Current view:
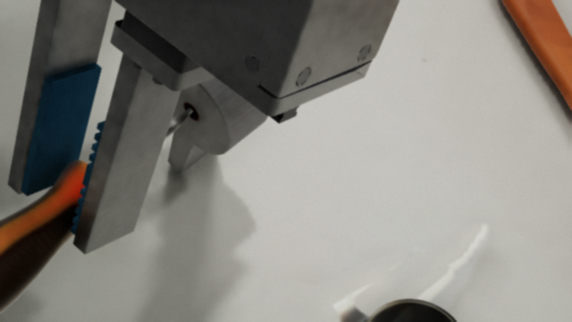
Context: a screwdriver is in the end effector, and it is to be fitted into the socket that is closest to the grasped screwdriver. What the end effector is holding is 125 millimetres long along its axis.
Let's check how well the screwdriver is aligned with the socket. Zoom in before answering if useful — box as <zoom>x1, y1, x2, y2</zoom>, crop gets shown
<zoom>140, 60, 240, 160</zoom>
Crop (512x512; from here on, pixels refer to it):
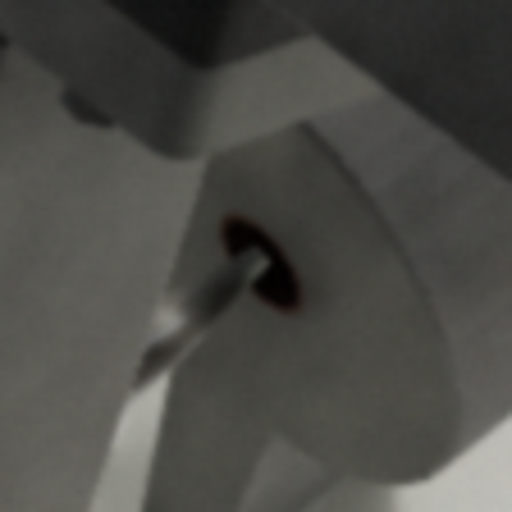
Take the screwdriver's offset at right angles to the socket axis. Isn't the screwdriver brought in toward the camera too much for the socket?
Yes
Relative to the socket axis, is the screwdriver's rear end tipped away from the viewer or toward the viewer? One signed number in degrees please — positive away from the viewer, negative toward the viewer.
0.5
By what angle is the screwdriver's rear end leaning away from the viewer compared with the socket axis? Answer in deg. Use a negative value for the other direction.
0.5
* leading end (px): (259, 256)
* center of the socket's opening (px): (261, 264)
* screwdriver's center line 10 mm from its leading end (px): (155, 338)
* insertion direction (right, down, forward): [0.69, -0.57, 0.46]
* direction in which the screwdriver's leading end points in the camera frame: [0.67, -0.59, 0.45]
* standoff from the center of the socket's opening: 0.6 mm
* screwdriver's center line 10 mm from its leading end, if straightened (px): (153, 335)
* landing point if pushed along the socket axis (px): (265, 252)
